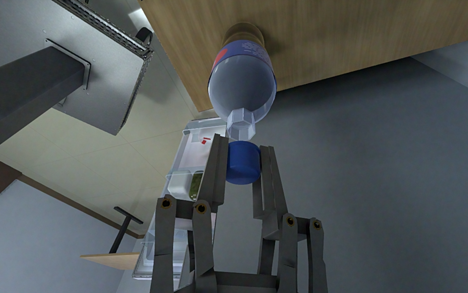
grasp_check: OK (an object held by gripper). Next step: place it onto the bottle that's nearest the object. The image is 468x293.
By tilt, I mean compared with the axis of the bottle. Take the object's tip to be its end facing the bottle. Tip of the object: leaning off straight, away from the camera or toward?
Toward
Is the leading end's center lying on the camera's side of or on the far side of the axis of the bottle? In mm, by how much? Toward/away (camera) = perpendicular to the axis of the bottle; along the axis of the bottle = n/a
far side, 3.9 mm
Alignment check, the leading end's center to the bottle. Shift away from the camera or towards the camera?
towards
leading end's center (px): [241, 153]
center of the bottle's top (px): [241, 131]
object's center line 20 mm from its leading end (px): [240, 173]
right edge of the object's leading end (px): [260, 153]
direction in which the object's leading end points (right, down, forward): [0.04, -0.78, 0.63]
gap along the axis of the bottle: 24.6 mm
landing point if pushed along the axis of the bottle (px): [241, 134]
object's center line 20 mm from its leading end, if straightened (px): [240, 172]
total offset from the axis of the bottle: 3.9 mm
